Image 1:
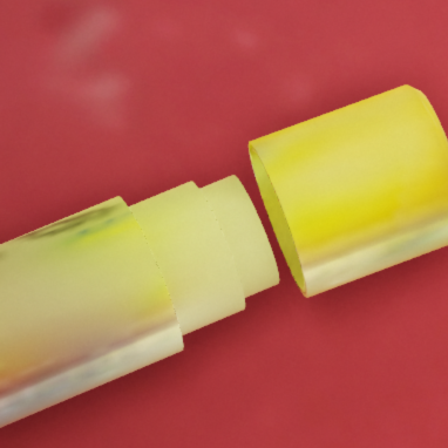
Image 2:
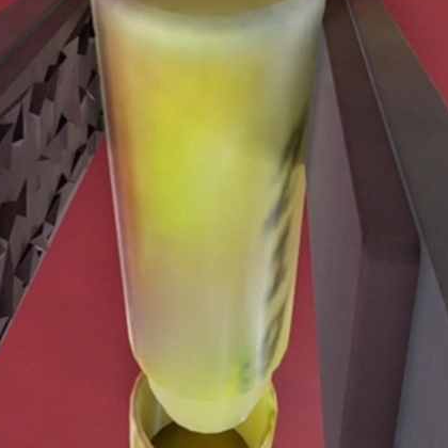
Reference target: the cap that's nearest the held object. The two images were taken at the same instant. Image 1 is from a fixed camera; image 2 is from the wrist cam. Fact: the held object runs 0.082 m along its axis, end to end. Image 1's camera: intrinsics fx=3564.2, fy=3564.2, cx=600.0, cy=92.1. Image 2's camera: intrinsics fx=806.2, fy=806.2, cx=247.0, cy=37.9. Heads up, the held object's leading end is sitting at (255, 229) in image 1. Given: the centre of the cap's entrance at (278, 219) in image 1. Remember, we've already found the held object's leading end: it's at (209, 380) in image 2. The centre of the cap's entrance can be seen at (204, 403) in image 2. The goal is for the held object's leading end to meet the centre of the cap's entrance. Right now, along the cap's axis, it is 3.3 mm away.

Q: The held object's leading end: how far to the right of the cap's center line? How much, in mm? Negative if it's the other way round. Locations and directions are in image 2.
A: 1
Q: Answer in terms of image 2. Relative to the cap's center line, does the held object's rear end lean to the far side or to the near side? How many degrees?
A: near side, 1°
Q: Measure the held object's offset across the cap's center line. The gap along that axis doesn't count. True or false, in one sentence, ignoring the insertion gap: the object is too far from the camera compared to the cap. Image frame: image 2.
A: True, it is too far from the camera.
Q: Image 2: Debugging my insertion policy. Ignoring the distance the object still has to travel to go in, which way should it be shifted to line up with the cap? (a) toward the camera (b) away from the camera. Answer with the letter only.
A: a
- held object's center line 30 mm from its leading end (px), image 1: (63, 309)
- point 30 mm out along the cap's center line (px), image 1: (81, 292)
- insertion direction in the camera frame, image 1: [0.92, -0.34, 0.19]
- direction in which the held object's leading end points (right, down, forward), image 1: [0.90, -0.37, 0.23]
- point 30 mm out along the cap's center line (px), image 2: (214, 292)
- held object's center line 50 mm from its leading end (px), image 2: (209, 172)
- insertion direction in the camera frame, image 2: [-0.08, 0.79, 0.60]
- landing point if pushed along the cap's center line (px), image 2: (208, 391)
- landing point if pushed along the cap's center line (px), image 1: (276, 221)
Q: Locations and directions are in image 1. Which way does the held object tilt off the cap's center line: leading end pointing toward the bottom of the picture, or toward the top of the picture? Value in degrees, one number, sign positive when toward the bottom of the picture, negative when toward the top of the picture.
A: -2
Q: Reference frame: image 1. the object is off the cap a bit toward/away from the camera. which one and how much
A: away, 2 mm
